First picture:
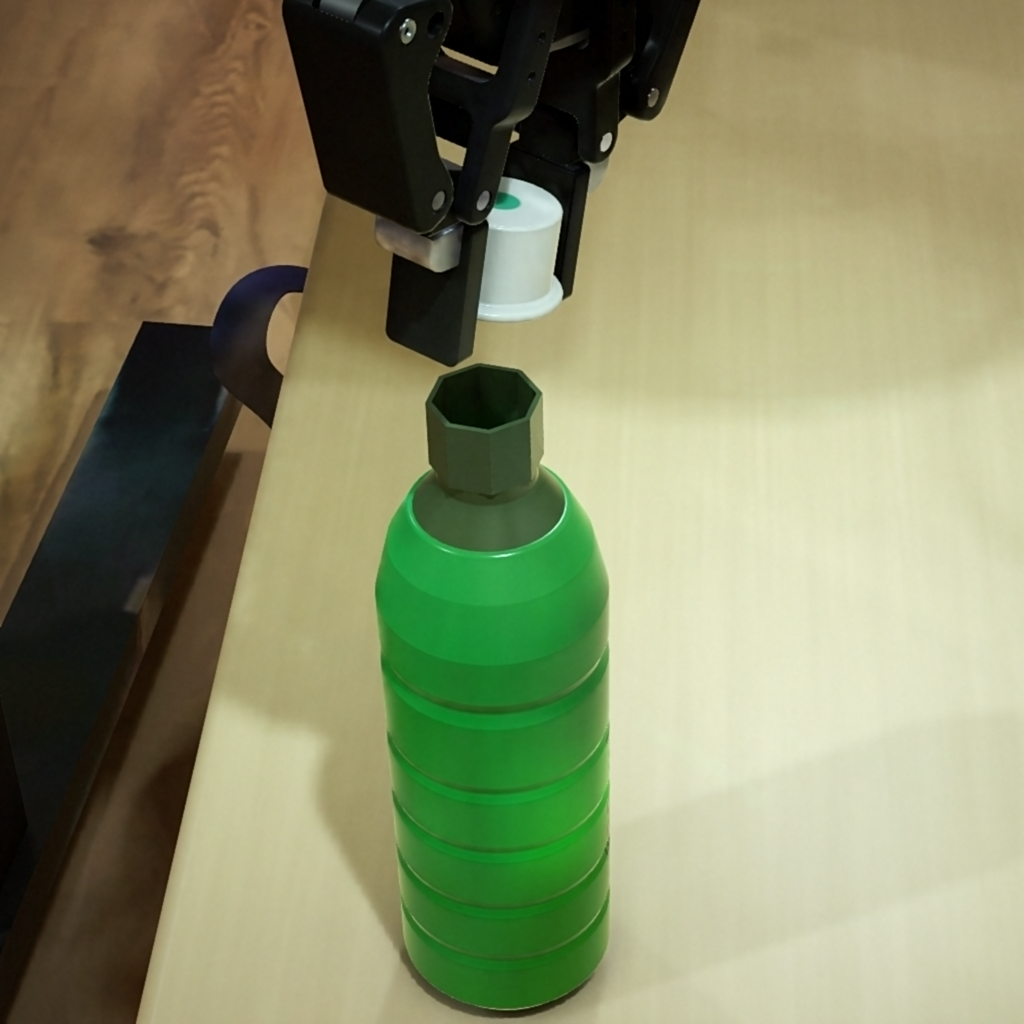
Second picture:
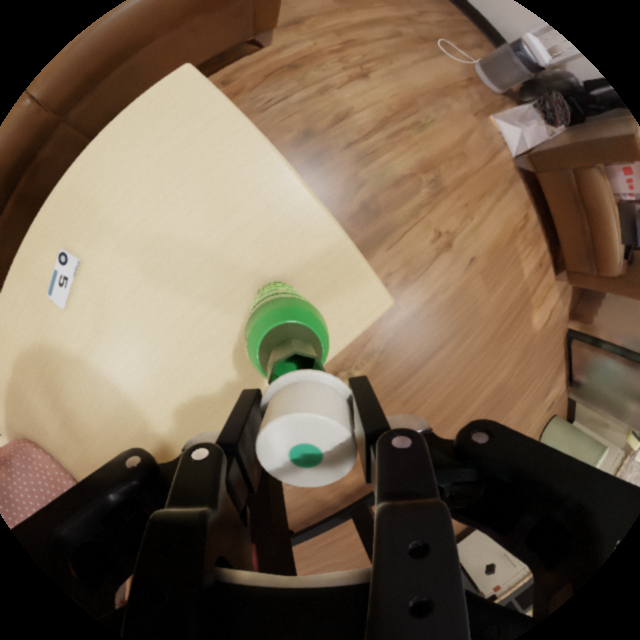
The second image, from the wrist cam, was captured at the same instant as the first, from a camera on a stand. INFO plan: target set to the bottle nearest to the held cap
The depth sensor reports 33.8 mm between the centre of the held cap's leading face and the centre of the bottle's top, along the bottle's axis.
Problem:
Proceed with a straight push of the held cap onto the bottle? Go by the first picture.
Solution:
No. Tilt the held cap's tail end 9° to the left and 8° toward the viewer, pivoting on its leading end. Shift the held cap 1.9 mm to the left and 1.5 mm away from the viewer. Then push it straight on.
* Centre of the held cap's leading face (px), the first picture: [487, 289]
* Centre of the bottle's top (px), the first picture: [483, 397]
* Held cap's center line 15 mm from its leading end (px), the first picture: [495, 232]
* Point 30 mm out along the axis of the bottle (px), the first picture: [480, 298]
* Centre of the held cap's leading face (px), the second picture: [309, 413]
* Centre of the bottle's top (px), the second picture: [298, 379]
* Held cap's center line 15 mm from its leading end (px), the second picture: [306, 438]
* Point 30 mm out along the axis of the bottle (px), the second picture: [308, 412]
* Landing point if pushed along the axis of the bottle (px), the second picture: [297, 374]
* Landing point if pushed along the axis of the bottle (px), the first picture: [491, 401]
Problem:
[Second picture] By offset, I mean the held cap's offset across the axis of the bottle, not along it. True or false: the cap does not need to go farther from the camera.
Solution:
False
